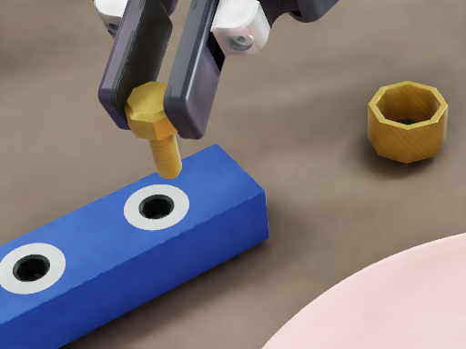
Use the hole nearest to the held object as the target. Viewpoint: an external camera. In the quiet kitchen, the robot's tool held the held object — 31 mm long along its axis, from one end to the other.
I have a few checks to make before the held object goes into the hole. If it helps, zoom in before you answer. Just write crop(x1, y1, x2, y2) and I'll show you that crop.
crop(100, 60, 300, 260)
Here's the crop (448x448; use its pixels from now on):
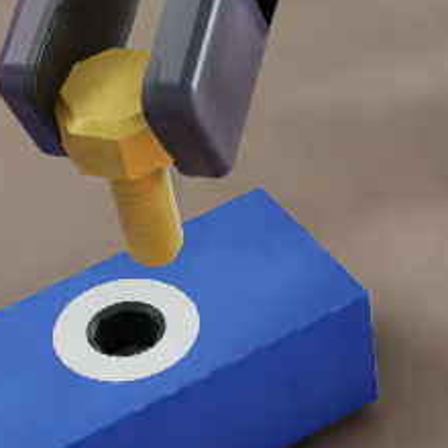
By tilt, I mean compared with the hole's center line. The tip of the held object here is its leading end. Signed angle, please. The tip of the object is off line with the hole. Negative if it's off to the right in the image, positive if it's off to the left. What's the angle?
-3°
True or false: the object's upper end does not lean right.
true
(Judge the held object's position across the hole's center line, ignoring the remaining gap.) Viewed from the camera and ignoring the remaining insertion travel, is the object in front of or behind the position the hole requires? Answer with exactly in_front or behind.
in_front
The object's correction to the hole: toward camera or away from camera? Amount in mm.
Away from camera, 7 mm.
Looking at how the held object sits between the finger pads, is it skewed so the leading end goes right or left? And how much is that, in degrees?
Left, 1 degree
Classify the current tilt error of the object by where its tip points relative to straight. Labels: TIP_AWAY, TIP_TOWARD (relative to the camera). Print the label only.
TIP_AWAY
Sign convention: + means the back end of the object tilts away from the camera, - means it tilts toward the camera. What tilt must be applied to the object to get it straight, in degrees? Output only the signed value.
+4
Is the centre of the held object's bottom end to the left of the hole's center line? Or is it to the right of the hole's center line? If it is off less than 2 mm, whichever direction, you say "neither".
Right
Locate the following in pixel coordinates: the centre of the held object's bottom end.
x=156, y=251
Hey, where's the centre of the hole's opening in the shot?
x=126, y=329
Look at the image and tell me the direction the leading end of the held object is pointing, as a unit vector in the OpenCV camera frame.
[0.13, 0.68, 0.72]
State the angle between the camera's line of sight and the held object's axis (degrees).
45 degrees
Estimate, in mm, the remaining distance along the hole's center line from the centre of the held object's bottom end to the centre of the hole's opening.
19 mm
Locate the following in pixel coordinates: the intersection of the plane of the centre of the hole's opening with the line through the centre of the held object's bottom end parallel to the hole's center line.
x=173, y=353
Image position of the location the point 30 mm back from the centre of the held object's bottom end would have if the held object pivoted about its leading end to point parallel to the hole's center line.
x=127, y=75
